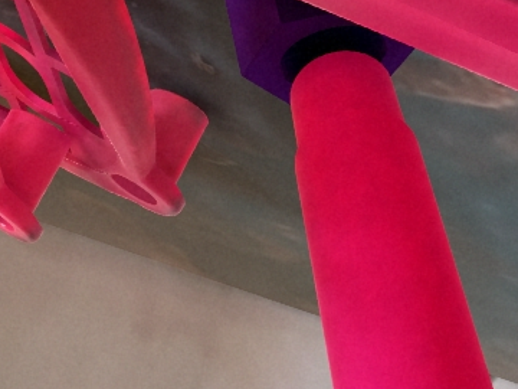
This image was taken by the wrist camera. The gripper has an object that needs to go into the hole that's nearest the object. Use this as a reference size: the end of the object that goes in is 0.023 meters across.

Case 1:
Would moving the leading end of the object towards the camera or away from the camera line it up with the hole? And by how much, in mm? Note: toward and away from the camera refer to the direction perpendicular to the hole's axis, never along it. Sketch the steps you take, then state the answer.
Leading end at [340, 92], hole at [333, 58]
Gap along the axis ≈ 7.2 mm
Pushed straight in, it lands at [334, 65]
Its miss has a component of 7.3 px away from the camera
Scale that way ≈ 2.36 px/mm
Offset = 7.3 / 2.36 = 3.1 mm
Answer: towards, 3.1 mm
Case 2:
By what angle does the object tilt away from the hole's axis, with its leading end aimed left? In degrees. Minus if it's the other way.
0
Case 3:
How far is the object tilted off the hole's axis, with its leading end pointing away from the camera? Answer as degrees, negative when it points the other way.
24
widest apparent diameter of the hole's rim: 110 px
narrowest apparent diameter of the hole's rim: 58 px
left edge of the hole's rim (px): [280, 71]
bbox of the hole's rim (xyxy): [279, 25, 386, 88]
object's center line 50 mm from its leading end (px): [376, 241]
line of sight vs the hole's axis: 58°
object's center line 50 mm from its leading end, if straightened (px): [394, 300]
